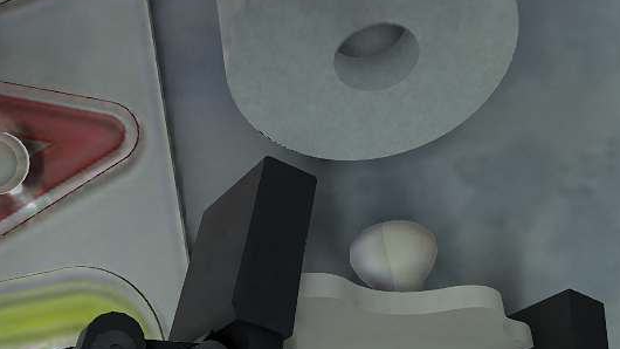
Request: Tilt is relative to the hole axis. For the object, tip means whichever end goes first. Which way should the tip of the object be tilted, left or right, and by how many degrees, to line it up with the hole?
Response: Left, 7 degrees

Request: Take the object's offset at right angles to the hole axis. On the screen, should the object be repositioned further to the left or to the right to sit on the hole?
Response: It should be repositioned further to the right.

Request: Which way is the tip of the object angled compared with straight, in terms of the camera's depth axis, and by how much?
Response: Toward the camera, 11°

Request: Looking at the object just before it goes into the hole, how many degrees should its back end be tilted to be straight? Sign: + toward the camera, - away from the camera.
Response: +11°

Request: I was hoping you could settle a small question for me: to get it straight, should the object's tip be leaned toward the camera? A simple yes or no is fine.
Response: No

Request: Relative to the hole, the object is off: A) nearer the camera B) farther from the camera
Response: B

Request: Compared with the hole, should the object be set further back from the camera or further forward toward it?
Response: Further forward

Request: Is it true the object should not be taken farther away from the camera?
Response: Yes
